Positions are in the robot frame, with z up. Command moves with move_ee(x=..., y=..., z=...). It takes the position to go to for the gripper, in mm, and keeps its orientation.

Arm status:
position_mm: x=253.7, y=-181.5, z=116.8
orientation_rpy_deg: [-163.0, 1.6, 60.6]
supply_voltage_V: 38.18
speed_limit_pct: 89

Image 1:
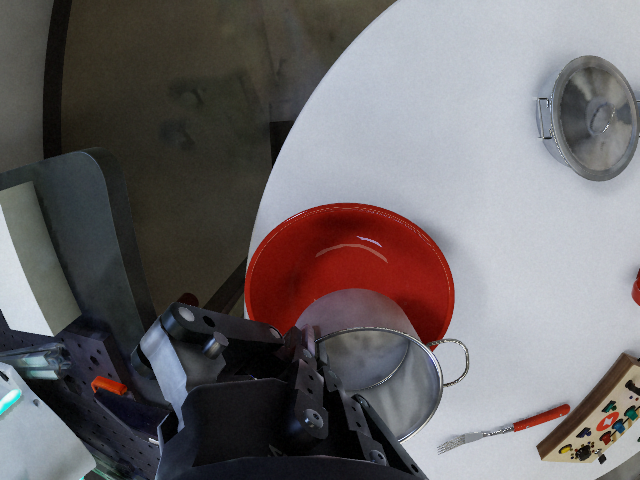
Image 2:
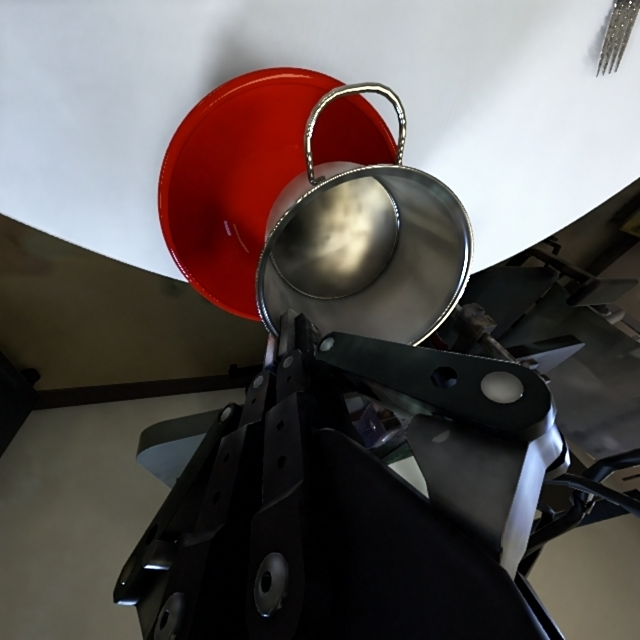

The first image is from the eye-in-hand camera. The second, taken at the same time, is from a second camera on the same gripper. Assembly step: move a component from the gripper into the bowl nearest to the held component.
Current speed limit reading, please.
89%

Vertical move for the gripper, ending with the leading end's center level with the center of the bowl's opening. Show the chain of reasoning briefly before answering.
Now at x=253.7, y=-181.5, z=116.8
Move by x=0.0, y=0.0, z=-14.6
x: 253.7 + 0.0 = 253.7
y: -181.5 + 0.0 = -181.5
z: 116.8 - 14.6 = 102.2
Answer: move_ee(x=253.7, y=-181.5, z=102.2)

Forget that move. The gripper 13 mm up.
move_ee(x=253.7, y=-181.5, z=129.8)
